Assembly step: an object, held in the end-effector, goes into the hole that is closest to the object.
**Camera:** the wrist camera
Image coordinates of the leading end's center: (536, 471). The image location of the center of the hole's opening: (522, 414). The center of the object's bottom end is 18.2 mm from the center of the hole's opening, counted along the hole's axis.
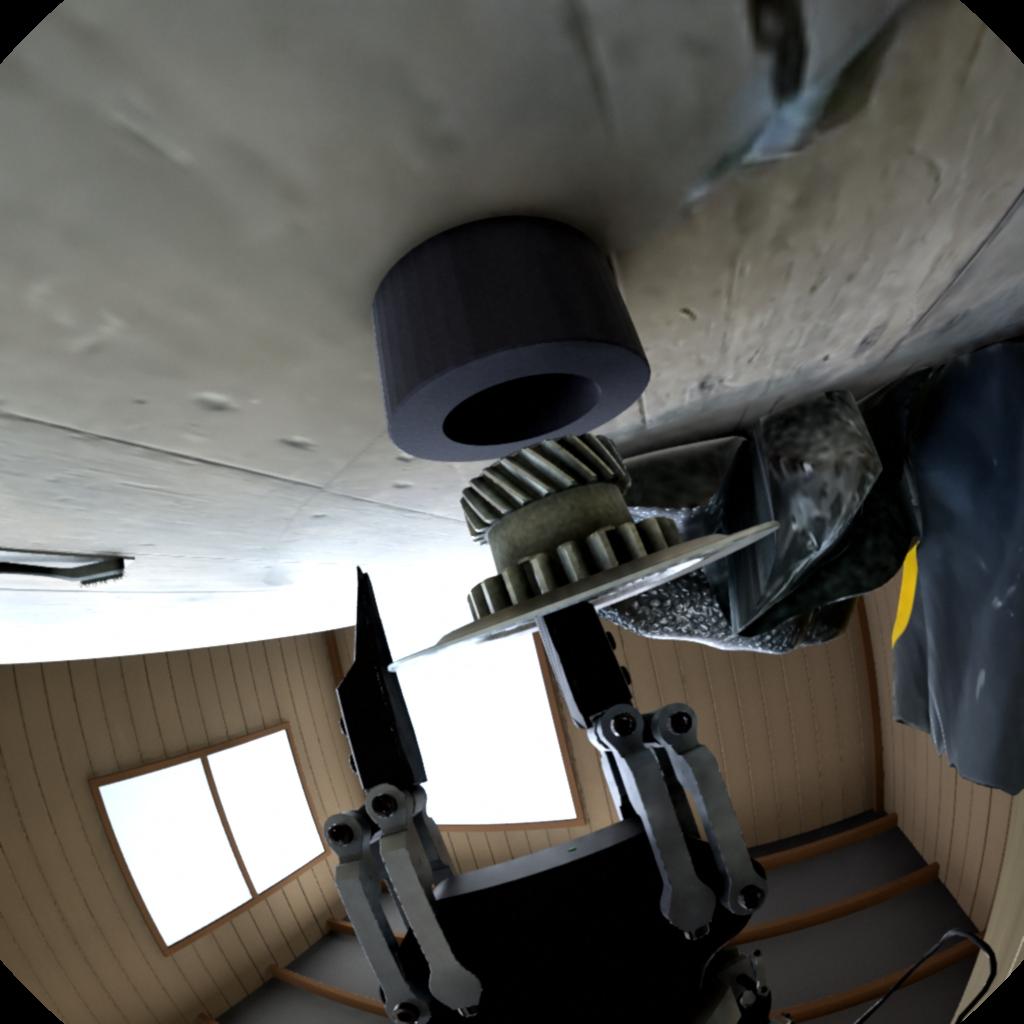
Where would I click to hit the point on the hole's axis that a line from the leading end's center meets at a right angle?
(537, 470)
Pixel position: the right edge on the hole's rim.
(600, 394)
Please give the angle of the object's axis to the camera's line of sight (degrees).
71 deg
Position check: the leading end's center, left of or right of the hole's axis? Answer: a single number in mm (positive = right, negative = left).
-0.1
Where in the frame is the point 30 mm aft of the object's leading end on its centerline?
(573, 568)
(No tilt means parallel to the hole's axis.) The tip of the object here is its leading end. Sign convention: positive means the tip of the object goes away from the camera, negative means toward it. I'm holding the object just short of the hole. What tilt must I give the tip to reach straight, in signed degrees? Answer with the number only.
-5
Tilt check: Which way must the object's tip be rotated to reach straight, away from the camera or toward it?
The tip must be rotated 5° toward the camera.
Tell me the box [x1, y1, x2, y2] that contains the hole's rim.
[442, 373, 600, 445]
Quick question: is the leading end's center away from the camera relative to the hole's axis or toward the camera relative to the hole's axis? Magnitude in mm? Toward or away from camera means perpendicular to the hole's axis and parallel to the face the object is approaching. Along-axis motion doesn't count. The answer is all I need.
Away, 0.2 mm
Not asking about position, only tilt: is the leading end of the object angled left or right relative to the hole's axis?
Left
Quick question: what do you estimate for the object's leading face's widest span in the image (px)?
160 px
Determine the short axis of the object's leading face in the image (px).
55 px
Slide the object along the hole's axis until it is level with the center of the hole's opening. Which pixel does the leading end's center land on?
(522, 414)
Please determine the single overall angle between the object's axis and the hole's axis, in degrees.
8 deg
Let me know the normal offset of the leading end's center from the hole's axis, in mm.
0.2 mm
